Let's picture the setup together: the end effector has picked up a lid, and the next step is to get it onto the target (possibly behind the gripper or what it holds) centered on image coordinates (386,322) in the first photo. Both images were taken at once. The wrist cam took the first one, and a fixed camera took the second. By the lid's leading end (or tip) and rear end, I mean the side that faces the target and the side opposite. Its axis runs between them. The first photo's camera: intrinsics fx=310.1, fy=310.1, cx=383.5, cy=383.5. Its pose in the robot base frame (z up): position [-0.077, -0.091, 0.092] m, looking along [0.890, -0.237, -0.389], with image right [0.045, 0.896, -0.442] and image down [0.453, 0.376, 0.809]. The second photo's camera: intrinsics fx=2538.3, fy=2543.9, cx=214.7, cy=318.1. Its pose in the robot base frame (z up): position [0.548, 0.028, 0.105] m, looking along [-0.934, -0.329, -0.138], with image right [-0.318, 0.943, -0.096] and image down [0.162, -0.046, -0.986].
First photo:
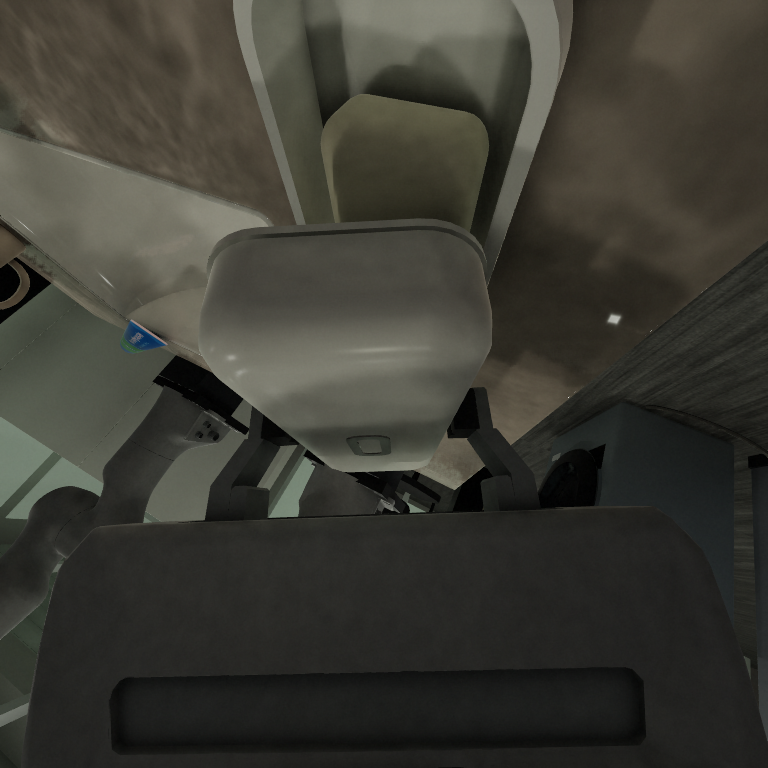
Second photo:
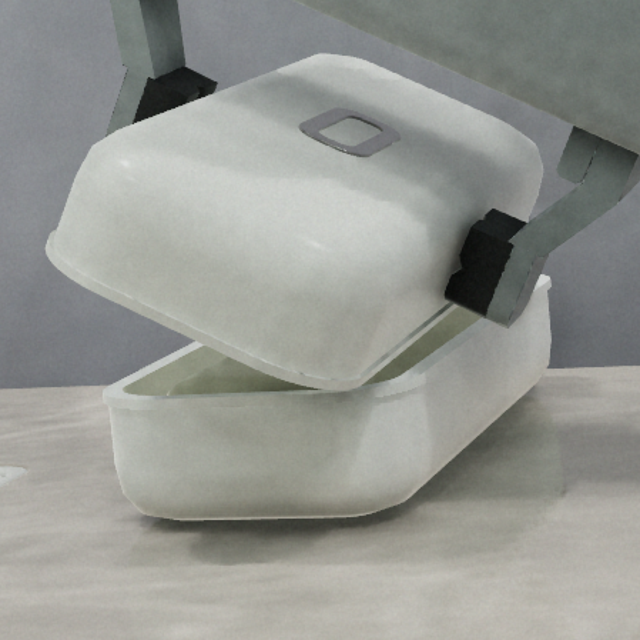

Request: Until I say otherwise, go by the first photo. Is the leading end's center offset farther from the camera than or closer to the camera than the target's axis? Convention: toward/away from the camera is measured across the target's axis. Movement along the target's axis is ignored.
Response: Farther
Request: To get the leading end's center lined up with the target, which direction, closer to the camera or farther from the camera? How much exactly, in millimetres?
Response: 16.1 mm closer
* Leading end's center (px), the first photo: (369, 383)
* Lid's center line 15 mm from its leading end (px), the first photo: (370, 417)
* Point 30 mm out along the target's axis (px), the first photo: (350, 382)
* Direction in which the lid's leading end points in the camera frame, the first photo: [-0.03, -0.91, 0.40]
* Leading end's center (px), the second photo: (305, 249)
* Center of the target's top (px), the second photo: (331, 331)
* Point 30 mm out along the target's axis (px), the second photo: (318, 194)
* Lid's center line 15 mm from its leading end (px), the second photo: (330, 185)
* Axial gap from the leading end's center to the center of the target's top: 20.3 mm
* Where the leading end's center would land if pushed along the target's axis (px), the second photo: (314, 344)
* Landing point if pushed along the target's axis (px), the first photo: (390, 347)
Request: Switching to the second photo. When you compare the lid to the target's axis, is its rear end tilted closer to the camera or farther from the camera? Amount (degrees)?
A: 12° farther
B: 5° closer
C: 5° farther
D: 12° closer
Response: D
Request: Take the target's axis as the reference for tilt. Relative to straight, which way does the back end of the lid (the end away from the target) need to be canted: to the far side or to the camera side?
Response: Far side
